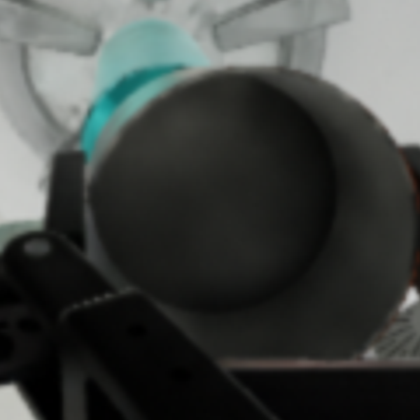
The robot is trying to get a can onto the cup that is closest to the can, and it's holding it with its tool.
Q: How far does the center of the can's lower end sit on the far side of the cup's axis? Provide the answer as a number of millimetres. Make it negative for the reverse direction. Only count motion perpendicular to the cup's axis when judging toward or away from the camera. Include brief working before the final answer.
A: Leading end at (208, 189), cup at (166, 147)
Gap along the axis ≈ 12.7 mm
Pushed straight on, it lands at (202, 168)
Its miss has a component of 28.0 px away from the camera
Scale that way ≈ 3.22 px/mm
Offset = 28.0 / 3.22 = 8.7 mm
Answer: 8.7
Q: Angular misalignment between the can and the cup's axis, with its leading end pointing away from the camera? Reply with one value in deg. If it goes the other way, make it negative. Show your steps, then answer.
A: Leading end at (208, 189)
50 mm back along its center line: (244, 229)
If it were straight, that would be at (241, 302)
The difference has a component of 63.4 px towards the camera
At about 4.15 px/mm, that's 63.4 / 4.15 = 15.3 mm
Its tail end leans asin(15.3 / 50) = 18° that way, so its leading end points away from the camera
Answer: 18
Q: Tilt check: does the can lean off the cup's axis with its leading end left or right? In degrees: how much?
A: 5° left
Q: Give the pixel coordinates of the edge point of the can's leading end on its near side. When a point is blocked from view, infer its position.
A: (175, 71)
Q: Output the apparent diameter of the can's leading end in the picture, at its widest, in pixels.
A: 247
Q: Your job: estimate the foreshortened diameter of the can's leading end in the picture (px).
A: 240
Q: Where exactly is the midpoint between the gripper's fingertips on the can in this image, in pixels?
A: (225, 175)
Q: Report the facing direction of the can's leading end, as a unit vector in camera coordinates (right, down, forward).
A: [0.04, -0.10, 0.99]
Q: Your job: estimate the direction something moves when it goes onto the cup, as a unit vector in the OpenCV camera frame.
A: [0.04, -0.41, 0.91]
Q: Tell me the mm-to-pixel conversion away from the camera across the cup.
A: 3.3
